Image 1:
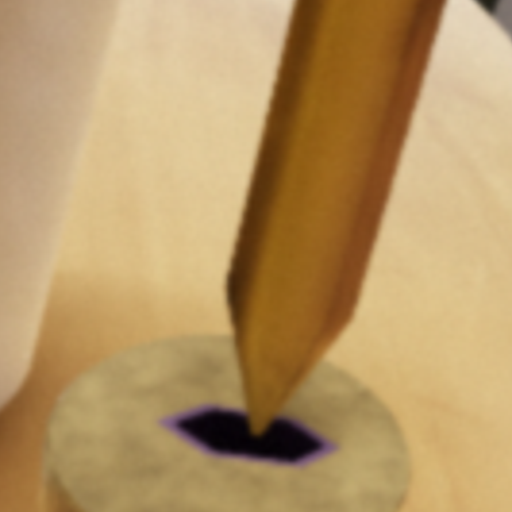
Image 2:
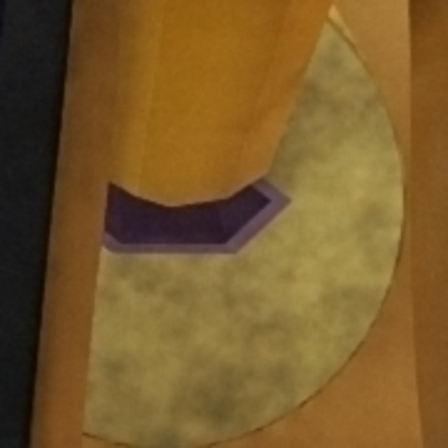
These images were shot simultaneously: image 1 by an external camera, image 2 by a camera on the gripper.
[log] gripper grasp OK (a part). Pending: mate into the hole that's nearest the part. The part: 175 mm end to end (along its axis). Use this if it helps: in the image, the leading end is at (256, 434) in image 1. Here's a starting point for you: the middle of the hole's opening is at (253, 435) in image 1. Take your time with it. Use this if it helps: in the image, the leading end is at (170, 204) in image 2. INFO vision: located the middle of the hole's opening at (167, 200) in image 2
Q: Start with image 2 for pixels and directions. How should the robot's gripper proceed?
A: Tilt the part's tail end 18° toward the bottom of the picture, pivoting on its leading end. Then guide it straight in.
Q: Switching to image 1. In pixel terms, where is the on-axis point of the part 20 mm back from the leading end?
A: (303, 259)
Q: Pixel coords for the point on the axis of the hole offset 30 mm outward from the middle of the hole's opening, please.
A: (324, 194)
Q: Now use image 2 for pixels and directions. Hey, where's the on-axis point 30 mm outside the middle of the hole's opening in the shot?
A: (176, 291)
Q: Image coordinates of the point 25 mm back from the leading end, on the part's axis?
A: (182, 148)
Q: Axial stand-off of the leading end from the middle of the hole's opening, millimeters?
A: 0.5 mm
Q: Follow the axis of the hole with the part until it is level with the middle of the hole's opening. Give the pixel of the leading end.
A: (170, 203)
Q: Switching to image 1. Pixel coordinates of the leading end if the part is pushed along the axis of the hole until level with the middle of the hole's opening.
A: (255, 437)
